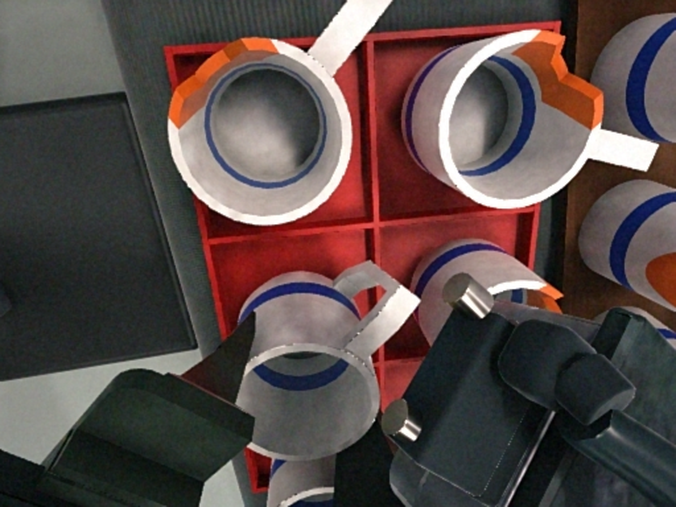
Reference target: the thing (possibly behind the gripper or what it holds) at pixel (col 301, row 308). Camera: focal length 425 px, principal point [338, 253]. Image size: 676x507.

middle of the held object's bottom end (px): [300, 315]
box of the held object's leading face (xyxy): [248, 270, 350, 356]
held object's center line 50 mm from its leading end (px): [302, 390]
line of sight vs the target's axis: 29 degrees
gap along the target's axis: 5.4 mm
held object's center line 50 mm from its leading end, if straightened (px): [304, 382]
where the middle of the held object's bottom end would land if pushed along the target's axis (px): [299, 309]
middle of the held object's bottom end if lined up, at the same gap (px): [301, 313]
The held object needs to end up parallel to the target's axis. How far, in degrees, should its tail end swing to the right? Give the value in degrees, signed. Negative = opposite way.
+1
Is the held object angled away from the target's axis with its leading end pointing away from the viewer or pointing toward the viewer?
toward
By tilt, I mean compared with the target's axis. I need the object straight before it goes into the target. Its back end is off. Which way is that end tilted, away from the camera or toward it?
Away from the camera.
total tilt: 4 degrees
